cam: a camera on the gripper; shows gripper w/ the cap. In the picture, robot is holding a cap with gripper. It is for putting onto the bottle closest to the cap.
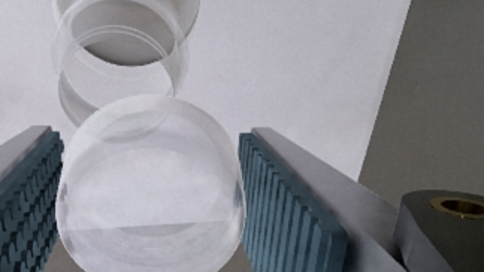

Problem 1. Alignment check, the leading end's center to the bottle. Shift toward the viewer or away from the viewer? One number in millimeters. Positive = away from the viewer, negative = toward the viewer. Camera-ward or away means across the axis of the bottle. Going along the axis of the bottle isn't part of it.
-2.5
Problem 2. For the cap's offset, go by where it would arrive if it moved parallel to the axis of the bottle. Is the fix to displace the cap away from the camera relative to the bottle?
No
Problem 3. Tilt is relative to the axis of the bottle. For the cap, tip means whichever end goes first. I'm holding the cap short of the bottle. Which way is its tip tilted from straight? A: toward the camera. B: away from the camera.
B
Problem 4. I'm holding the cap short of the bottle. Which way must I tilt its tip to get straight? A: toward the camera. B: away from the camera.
A
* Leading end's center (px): (151, 179)
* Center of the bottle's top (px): (116, 91)
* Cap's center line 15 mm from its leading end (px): (150, 212)
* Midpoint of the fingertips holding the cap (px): (151, 177)
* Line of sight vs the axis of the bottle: 32°
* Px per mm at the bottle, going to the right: 3.5
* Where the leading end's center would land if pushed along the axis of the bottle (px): (153, 102)
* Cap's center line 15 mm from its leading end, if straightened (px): (150, 225)
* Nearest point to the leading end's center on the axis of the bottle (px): (107, 168)
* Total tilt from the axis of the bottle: 14°
